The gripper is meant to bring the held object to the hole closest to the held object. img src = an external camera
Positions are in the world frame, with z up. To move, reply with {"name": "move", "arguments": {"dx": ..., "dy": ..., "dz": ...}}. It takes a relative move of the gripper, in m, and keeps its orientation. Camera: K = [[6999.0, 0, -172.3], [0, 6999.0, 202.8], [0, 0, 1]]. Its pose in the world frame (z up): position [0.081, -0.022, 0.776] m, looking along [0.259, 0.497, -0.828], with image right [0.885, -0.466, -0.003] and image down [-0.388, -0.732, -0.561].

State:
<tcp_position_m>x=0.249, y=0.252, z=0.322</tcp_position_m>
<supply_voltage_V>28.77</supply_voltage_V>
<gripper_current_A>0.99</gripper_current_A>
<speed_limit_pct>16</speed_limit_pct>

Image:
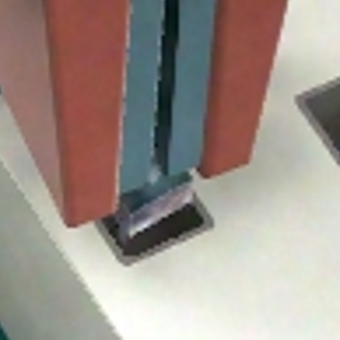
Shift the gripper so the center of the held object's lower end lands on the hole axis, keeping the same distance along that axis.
{"name": "move", "arguments": {"dx": 0.001, "dy": 0.001, "dz": 0.000}}
